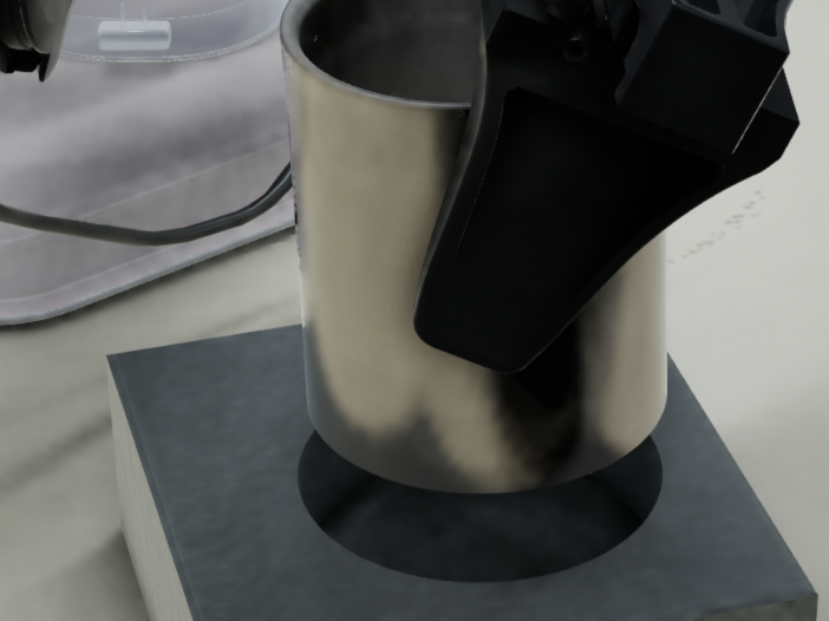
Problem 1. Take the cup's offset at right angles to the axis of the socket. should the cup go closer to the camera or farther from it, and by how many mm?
closer to the camera, 6.5 mm
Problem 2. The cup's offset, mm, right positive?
1.4 mm
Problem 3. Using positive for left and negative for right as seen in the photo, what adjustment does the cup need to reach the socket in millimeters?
+1.4 mm
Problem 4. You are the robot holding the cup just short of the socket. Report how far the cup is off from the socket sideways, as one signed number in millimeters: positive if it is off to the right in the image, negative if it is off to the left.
+1.4 mm
